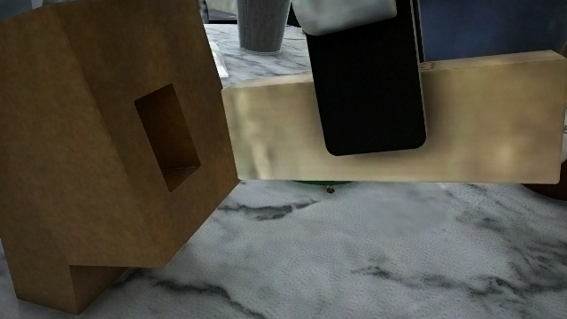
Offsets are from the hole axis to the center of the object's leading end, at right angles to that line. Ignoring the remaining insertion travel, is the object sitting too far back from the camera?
No.
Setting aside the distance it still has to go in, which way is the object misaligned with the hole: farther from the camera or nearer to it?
Nearer
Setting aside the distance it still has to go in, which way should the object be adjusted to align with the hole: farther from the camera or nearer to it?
Farther
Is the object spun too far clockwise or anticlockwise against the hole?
clockwise
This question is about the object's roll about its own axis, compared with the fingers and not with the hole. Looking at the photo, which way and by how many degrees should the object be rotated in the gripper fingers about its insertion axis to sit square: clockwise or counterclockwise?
clockwise, 3°
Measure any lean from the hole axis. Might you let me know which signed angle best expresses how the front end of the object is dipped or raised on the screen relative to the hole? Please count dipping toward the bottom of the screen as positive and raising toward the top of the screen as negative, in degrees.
-4°
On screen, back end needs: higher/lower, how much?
Higher, 4°
